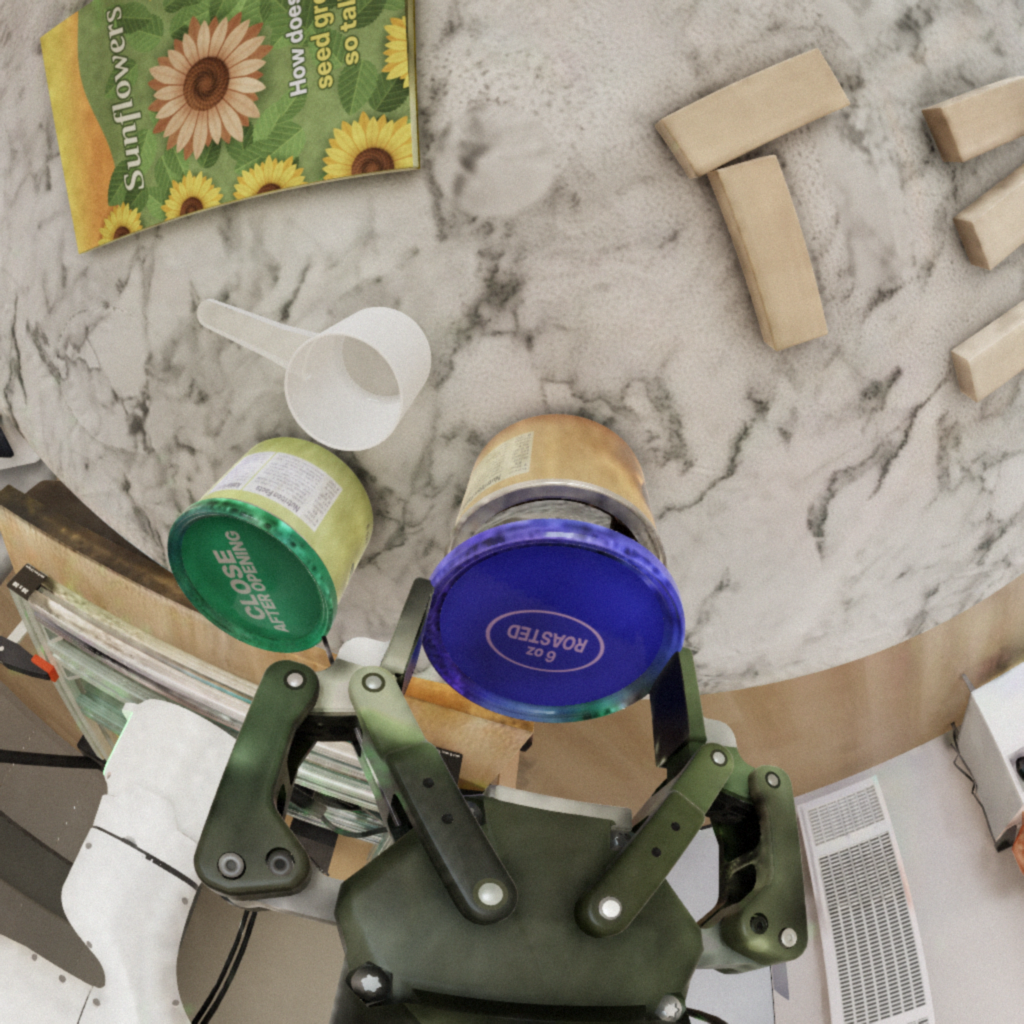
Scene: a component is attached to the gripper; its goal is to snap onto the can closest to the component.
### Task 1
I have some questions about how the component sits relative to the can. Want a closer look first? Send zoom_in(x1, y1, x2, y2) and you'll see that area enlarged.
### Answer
zoom_in(300, 370, 770, 840)
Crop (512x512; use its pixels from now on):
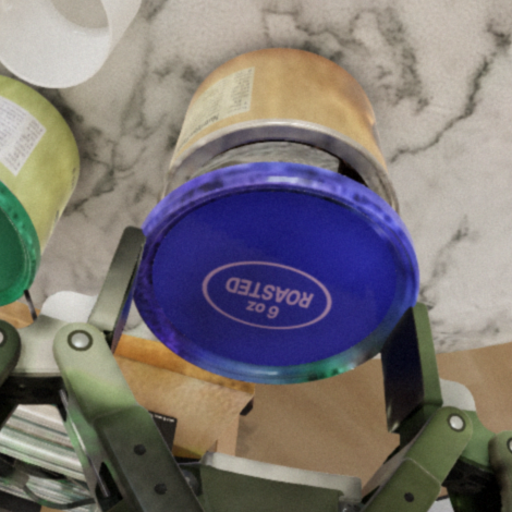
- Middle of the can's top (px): (277, 229)
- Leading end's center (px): (273, 282)
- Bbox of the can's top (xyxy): [155, 123, 398, 310]
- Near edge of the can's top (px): (280, 121)
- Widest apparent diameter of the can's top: 244 px
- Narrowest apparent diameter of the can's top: 186 px
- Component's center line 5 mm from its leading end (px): (273, 294)
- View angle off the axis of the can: 41°
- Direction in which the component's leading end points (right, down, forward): [0.10, -0.51, 0.85]
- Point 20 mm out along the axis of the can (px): (275, 270)
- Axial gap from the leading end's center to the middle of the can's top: 2.96 cm
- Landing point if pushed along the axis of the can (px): (276, 220)

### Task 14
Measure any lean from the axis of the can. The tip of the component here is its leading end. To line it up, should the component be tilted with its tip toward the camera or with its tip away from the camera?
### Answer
Tilt it 3° with its tip toward the camera.

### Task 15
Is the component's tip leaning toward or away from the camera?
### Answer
It's leaning away from the camera.

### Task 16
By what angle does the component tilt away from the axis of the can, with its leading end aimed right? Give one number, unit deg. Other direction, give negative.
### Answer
0

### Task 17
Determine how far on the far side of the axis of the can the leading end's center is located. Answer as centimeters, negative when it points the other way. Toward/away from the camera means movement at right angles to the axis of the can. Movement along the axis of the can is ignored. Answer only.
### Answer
-0.43

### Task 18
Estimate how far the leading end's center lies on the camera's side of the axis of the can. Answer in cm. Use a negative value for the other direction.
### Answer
0.43
